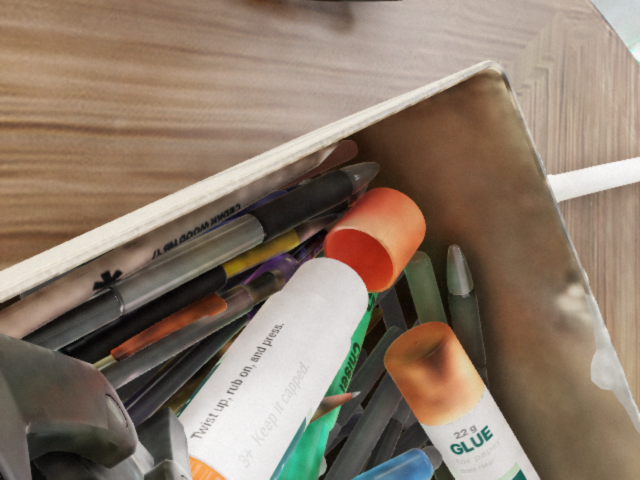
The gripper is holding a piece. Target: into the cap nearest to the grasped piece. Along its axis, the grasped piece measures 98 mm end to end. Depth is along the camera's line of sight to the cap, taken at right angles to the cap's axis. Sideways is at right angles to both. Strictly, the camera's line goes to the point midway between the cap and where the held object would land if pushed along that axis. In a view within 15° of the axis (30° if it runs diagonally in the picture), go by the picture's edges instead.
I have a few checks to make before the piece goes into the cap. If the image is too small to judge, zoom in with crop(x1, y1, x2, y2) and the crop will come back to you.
crop(100, 110, 470, 480)
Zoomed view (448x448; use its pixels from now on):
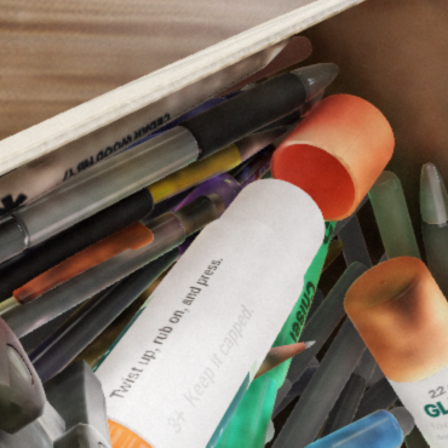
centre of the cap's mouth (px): (313, 181)
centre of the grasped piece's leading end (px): (279, 220)
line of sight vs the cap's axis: 46 deg
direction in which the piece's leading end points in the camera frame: [0.37, -0.47, 0.80]
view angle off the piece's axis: 40 deg
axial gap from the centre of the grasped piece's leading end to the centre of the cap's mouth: 22.4 mm
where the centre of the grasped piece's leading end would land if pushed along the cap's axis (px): (320, 169)
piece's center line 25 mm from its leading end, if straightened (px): (225, 287)
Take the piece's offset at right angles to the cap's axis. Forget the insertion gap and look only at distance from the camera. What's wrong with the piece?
Too close to the camera.
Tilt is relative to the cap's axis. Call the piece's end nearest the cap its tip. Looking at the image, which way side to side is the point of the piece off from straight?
Left
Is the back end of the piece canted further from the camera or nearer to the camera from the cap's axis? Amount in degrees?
10 deg nearer
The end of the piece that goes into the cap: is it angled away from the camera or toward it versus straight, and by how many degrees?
Away from the camera, 10°
